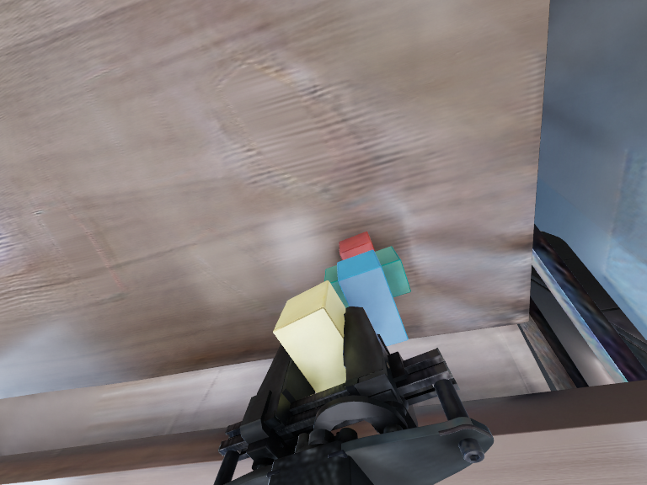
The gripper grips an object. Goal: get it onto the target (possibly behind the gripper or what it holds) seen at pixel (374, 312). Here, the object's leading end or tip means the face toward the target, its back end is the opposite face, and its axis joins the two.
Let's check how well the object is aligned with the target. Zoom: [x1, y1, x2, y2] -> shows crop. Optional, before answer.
[220, 160, 480, 420]
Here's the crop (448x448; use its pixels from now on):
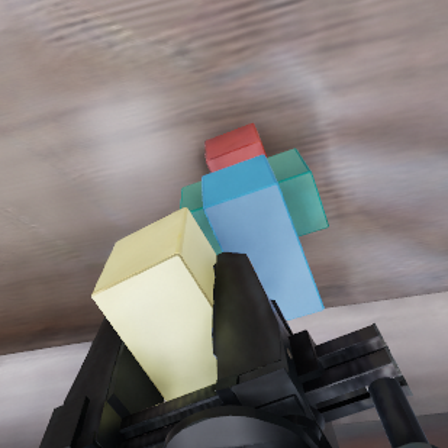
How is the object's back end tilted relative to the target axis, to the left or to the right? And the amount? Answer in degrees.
Left, 2°
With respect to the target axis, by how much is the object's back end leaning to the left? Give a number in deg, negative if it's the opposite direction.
2
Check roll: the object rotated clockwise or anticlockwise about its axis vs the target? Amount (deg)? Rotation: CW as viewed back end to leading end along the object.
Anticlockwise, 8°
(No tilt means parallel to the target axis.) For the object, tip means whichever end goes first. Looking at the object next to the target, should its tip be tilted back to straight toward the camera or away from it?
Its tip should be tilted back toward the camera.
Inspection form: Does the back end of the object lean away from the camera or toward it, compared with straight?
The back end leans 5° toward the camera.
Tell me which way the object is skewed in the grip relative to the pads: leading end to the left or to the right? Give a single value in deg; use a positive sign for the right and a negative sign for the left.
-1
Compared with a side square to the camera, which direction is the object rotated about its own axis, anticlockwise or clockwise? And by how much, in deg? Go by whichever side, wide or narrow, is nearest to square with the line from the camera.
Anticlockwise, 33°
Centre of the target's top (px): (266, 261)
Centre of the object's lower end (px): (195, 294)
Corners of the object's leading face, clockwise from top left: (114, 241), (186, 205), (273, 346), (203, 373)
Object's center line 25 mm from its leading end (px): (191, 350)
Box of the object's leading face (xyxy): [114, 205, 273, 373]
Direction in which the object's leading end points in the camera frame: [0.08, -0.27, 0.96]
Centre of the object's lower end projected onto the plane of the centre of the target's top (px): (195, 265)
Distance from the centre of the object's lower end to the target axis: 2.67 cm
